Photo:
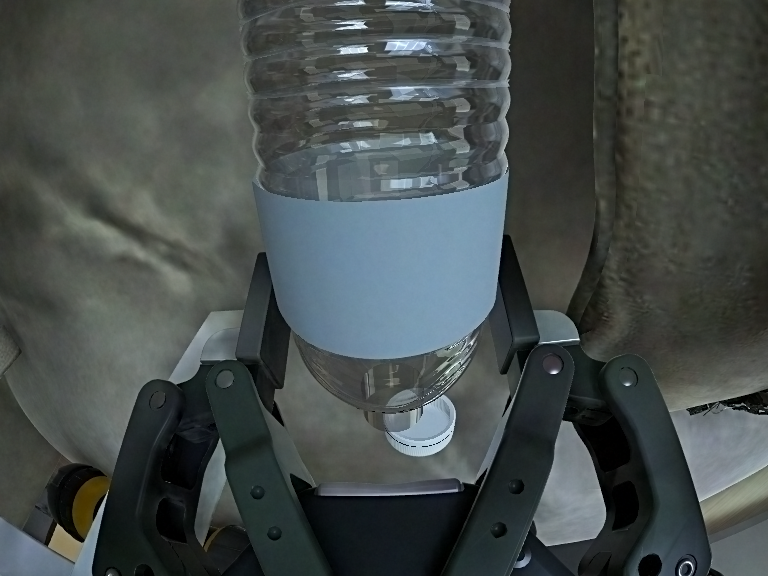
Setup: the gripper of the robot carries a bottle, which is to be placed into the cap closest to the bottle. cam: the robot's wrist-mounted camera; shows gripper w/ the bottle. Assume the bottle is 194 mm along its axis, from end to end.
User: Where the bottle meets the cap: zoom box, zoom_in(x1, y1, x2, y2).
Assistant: zoom_in(240, 200, 530, 490)
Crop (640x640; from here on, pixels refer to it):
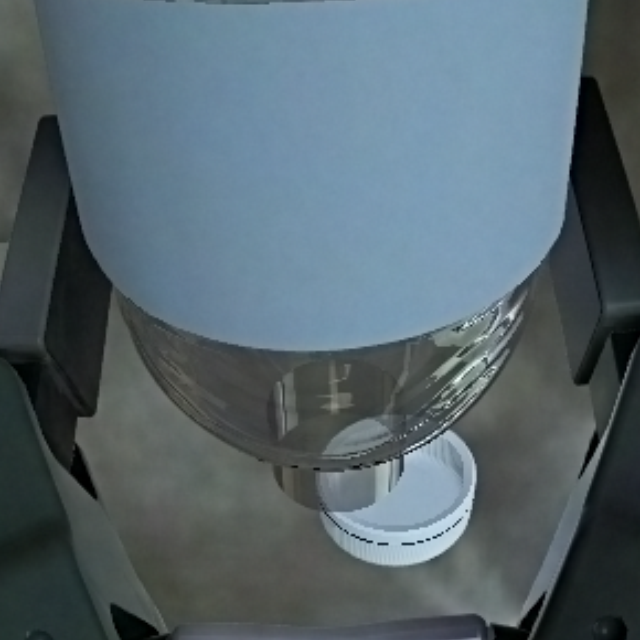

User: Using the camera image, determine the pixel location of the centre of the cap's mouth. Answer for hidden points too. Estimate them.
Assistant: [396, 470]

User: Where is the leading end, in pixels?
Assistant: [338, 461]

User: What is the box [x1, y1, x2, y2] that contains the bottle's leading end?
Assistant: [272, 413, 404, 513]

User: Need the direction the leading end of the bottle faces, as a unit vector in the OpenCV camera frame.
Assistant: [0.05, 0.85, 0.53]

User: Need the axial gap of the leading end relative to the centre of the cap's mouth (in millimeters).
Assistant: 1.2 mm

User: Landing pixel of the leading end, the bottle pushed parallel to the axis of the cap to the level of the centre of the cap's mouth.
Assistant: [338, 465]

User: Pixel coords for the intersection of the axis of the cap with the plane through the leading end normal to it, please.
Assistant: [396, 465]

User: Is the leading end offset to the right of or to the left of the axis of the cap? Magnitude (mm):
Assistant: left, 10.1 mm

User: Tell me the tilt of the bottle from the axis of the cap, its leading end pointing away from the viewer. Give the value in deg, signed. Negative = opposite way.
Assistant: 0
